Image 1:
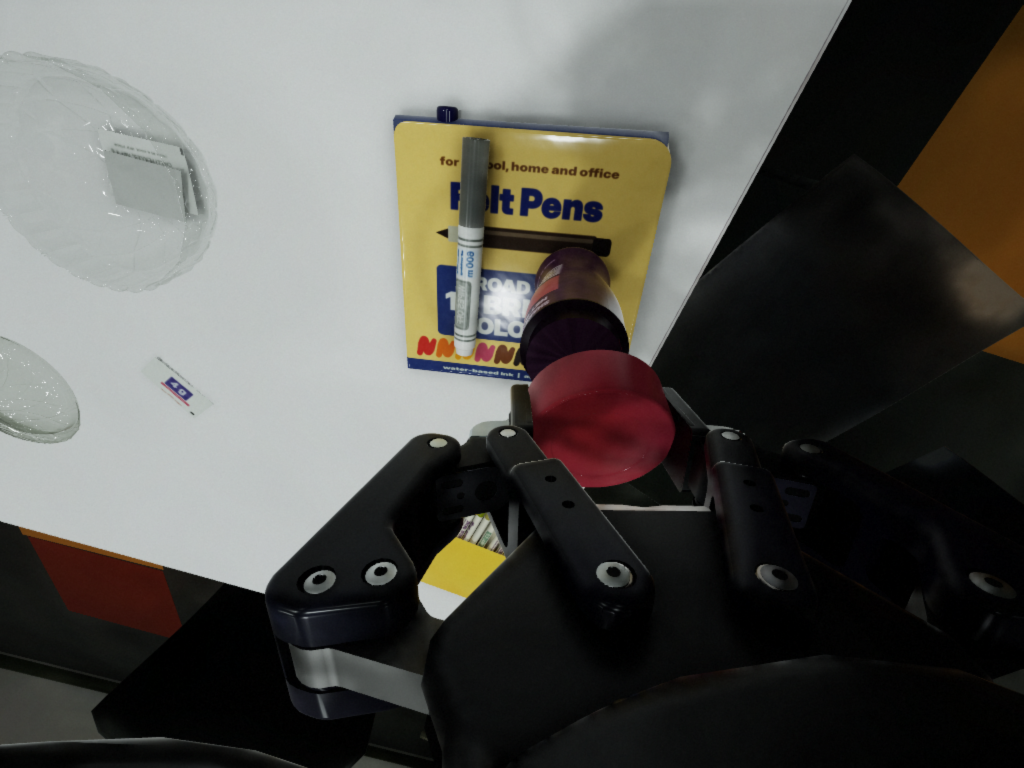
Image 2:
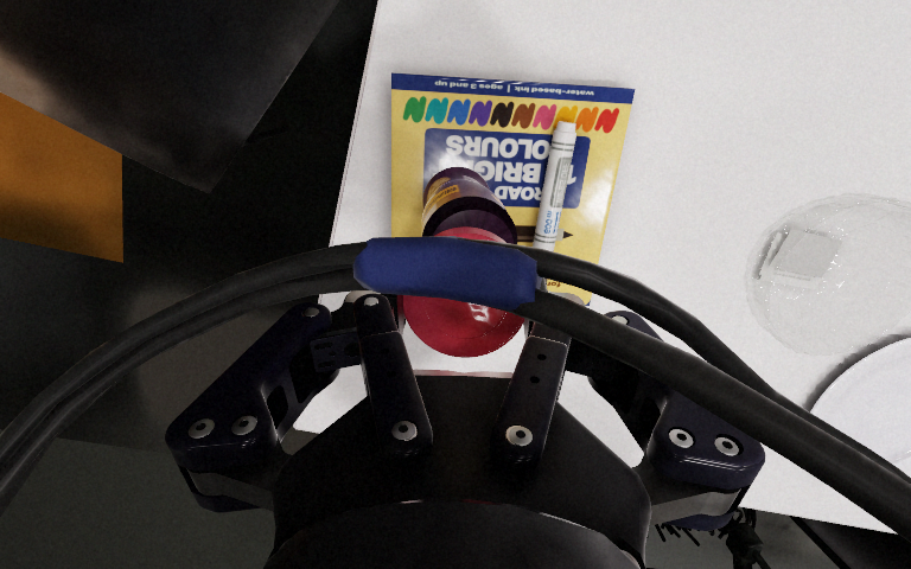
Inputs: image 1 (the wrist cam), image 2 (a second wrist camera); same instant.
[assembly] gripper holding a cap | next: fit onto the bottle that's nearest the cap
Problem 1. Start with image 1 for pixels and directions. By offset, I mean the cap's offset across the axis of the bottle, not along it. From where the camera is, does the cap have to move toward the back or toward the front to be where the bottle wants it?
back
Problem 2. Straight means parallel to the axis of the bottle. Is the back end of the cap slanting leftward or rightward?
It slants rightward.
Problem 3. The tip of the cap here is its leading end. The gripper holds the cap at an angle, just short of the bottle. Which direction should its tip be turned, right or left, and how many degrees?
Right, 4 degrees
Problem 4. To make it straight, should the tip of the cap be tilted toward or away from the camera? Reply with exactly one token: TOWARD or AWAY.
AWAY
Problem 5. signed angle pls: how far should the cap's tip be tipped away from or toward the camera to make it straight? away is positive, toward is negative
+11°
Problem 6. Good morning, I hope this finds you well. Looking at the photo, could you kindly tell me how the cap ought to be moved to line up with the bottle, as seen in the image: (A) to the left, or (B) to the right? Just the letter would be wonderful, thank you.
A
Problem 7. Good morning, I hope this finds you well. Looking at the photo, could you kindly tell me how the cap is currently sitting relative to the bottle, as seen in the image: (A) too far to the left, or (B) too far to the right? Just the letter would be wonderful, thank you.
B
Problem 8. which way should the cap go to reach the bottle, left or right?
left
